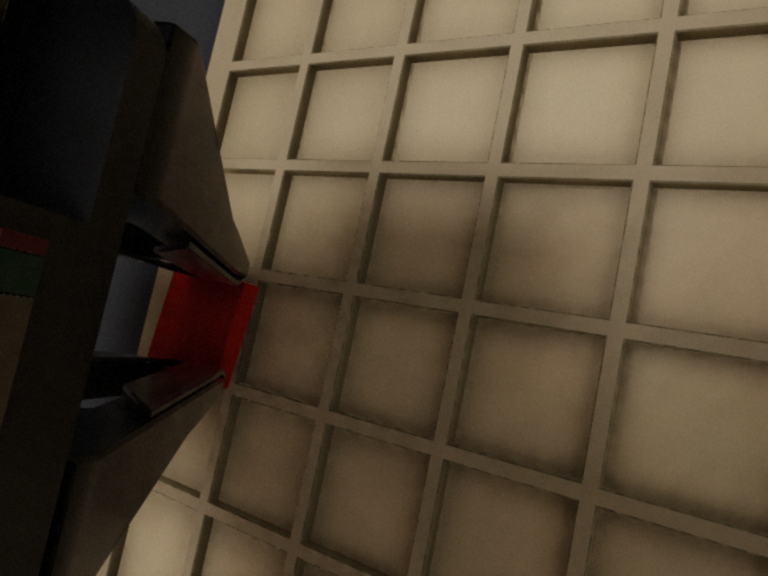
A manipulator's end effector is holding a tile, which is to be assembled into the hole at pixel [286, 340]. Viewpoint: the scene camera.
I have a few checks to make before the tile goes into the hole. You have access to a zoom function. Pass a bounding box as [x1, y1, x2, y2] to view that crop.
[80, 170, 430, 520]
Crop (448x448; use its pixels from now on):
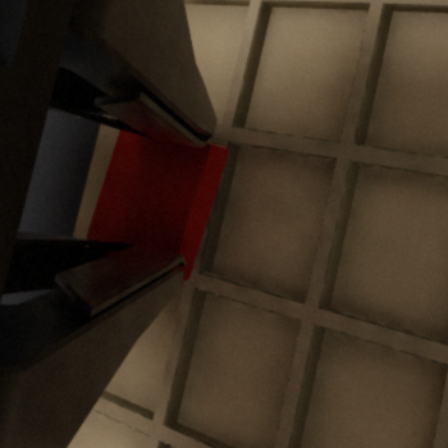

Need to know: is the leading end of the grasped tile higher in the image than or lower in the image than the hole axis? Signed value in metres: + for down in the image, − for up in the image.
-0.0004

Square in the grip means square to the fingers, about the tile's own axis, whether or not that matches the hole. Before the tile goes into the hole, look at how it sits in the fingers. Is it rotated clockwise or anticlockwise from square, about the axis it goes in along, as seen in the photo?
It's rotated clockwise from square.

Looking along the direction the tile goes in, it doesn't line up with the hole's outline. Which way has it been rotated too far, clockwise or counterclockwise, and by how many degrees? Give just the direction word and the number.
clockwise 6

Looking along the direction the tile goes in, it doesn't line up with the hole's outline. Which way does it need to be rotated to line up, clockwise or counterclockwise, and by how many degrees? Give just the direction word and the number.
counterclockwise 6

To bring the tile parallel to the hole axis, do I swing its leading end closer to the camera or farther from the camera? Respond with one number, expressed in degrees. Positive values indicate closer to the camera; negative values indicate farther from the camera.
-1

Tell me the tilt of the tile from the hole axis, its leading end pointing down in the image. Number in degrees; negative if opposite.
-1

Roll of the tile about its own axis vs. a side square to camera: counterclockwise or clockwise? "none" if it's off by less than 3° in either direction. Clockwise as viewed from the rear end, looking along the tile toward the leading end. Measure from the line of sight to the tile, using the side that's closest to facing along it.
Clockwise

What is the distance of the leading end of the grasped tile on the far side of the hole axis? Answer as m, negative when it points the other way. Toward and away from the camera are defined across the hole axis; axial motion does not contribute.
+0.0167

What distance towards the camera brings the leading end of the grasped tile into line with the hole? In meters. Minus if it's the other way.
+0.0167

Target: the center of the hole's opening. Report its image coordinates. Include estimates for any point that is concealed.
[264, 218]

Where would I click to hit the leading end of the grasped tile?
[165, 197]

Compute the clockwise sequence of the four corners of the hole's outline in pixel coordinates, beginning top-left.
[229, 141], [335, 159], [304, 303], [198, 272]

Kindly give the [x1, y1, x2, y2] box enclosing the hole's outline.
[198, 141, 335, 303]

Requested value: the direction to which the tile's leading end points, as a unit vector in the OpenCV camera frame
[0.51, 0.18, 0.84]

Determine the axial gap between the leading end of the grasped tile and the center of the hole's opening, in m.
0.0097 m

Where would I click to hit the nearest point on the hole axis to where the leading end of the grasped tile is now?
[230, 211]

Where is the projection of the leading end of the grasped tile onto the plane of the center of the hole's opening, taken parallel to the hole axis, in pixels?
[201, 204]
